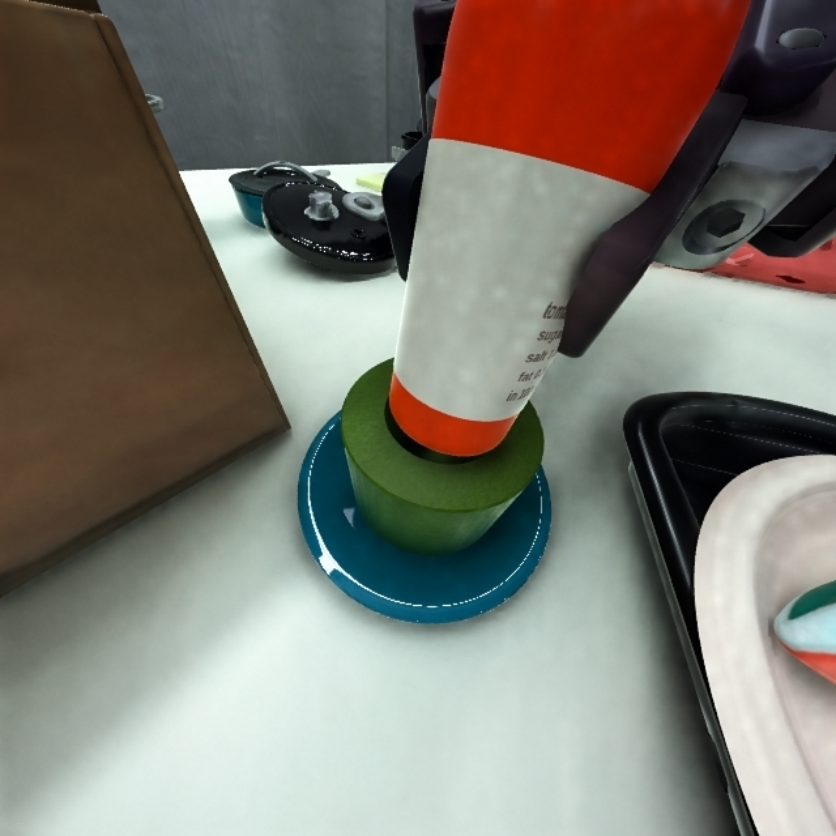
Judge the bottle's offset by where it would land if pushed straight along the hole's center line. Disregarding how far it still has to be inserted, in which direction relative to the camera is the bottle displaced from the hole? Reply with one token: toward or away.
toward
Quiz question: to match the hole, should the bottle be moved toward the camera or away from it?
Away from it
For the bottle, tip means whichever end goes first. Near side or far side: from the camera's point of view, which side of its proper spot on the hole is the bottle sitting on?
Near side
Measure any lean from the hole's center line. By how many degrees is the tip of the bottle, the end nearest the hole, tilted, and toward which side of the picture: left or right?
4° to the left
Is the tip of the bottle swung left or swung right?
It's swung left.
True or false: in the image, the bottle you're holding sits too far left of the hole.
False
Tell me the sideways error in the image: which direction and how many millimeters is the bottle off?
Right, 1 mm
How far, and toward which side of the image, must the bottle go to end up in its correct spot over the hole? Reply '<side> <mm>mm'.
left 1mm
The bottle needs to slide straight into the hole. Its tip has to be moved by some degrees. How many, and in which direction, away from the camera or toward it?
9 degrees, away from the camera.
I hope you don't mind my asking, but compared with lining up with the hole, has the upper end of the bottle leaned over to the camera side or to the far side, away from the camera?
Far side
